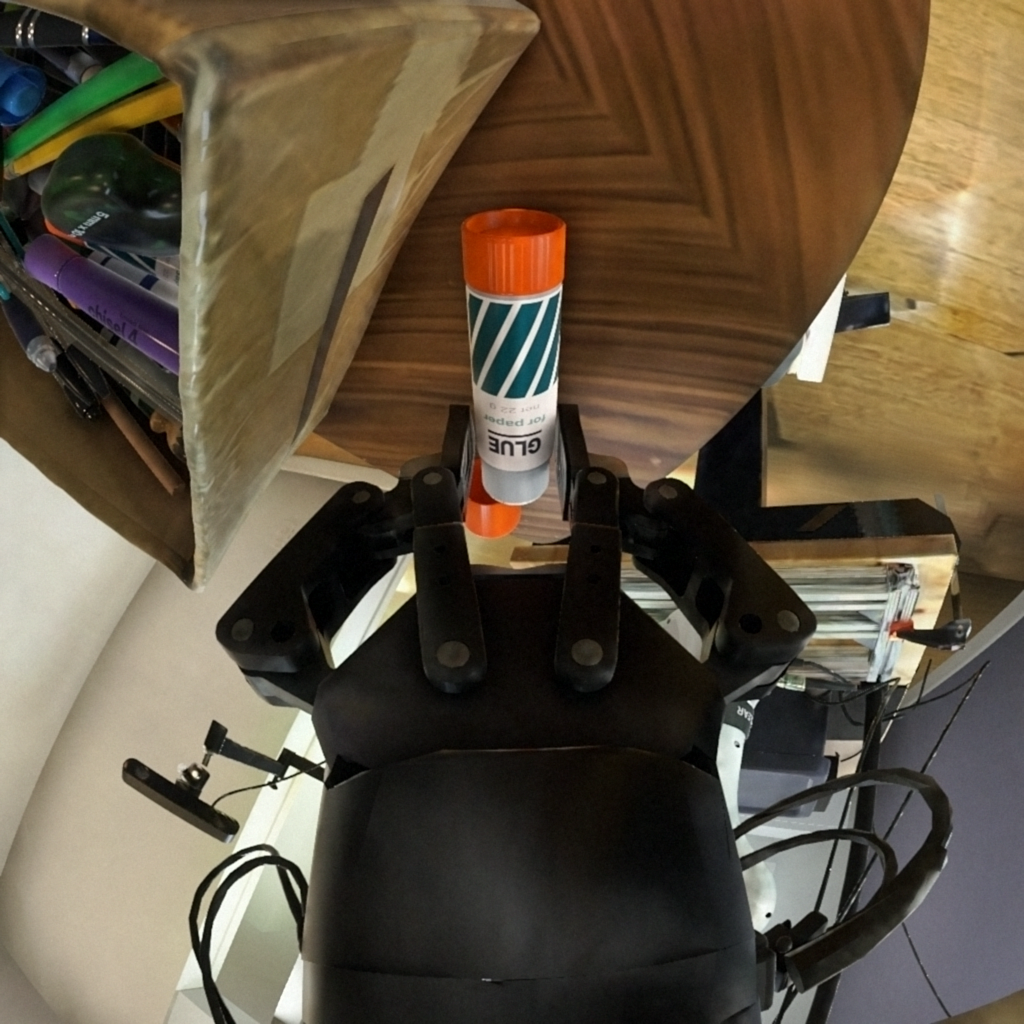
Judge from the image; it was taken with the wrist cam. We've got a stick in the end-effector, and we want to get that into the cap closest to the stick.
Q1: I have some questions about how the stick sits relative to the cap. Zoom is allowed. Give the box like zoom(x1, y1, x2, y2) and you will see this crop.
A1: zoom(230, 230, 680, 680)
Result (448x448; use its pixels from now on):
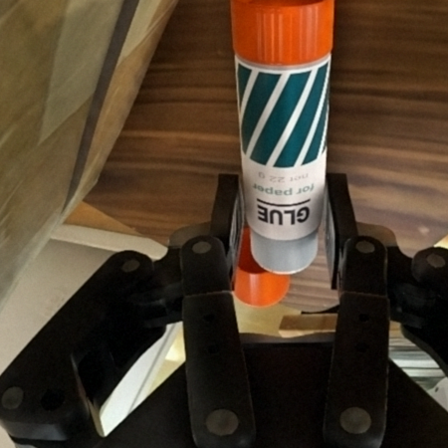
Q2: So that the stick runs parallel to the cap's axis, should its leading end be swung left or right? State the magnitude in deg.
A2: left, 1 degree
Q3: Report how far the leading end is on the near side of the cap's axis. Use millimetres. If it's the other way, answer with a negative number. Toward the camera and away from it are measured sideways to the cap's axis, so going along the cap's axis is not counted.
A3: 17
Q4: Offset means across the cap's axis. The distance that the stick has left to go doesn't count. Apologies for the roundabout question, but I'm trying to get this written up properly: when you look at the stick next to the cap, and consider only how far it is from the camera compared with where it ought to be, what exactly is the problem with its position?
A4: It's too close to the camera
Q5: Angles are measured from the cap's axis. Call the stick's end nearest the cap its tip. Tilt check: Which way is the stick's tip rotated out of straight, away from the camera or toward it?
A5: The tip is rotated 5° toward the camera.
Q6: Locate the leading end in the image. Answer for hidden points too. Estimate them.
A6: (284, 253)
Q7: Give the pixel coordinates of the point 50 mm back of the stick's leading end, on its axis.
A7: (283, 140)
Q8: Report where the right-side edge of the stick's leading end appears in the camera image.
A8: (314, 252)
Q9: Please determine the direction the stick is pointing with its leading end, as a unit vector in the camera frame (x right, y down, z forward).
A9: [0.01, 0.67, 0.75]
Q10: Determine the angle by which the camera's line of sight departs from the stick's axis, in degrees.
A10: 45 degrees
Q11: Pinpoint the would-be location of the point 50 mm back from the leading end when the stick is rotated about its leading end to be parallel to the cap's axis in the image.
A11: (285, 149)
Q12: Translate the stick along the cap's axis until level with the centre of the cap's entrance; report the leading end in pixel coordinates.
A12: (284, 280)
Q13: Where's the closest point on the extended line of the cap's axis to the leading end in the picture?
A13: (256, 220)
